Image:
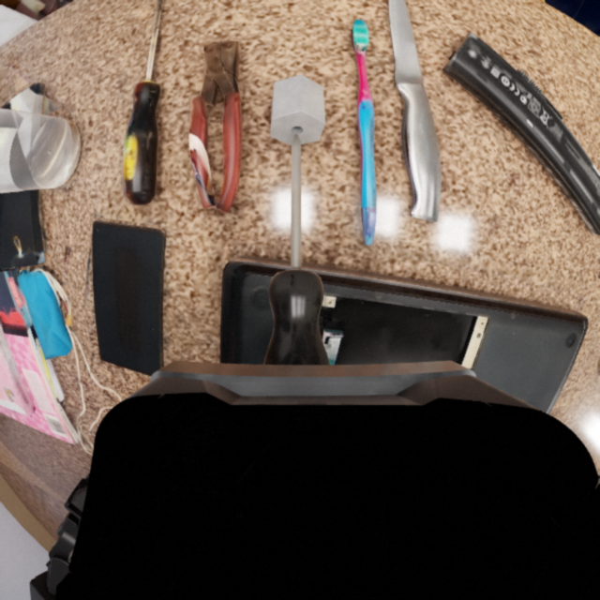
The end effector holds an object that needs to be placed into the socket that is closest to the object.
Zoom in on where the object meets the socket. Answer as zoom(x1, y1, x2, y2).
zoom(250, 90, 350, 190)
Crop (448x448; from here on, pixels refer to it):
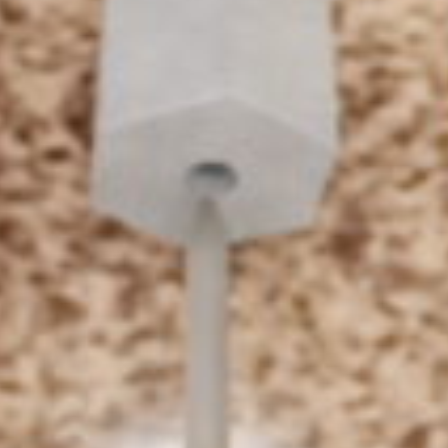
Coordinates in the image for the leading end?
[207, 199]
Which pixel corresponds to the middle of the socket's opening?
[210, 178]
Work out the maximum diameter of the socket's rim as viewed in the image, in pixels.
56
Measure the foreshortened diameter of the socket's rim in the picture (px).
33
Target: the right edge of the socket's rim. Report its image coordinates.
[238, 178]
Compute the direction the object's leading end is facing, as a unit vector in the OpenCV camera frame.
[-0.01, -1.00, 0.10]
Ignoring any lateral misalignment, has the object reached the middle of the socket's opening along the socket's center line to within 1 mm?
Yes
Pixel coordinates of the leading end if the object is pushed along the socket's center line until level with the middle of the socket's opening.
[207, 195]
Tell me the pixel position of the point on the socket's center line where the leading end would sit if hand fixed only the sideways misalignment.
[210, 183]
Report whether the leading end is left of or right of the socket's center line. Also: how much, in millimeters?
0.5 mm left
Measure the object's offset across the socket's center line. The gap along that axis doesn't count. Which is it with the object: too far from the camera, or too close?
Too far from the camera, 3.4 mm.
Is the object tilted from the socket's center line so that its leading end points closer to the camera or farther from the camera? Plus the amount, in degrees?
2° closer
